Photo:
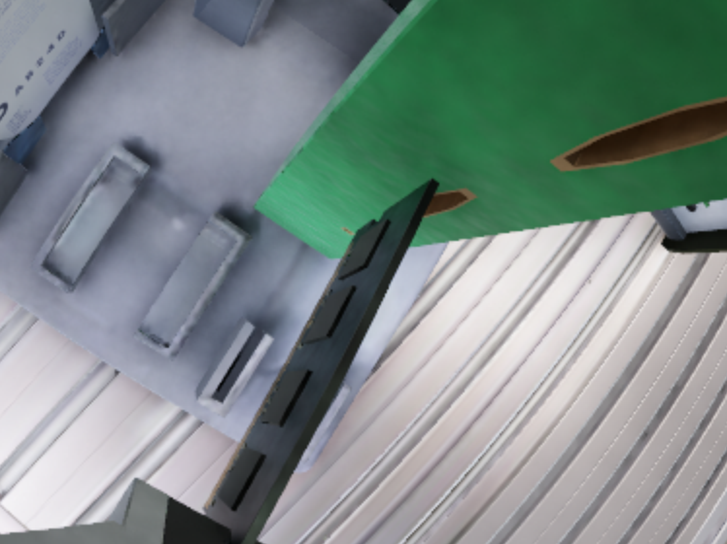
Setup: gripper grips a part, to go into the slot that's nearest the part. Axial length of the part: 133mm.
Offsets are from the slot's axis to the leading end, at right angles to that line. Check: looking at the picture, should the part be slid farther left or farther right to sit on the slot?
Farther right

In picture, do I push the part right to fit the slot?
Yes

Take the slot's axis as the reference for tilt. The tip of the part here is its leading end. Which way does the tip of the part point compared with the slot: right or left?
Left

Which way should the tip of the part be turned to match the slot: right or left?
Right

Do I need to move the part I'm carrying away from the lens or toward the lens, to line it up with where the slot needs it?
I need to move it away from the lens.

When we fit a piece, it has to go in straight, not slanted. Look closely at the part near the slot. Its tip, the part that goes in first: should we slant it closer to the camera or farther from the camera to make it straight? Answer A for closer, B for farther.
A

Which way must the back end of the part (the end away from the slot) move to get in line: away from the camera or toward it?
Away from the camera
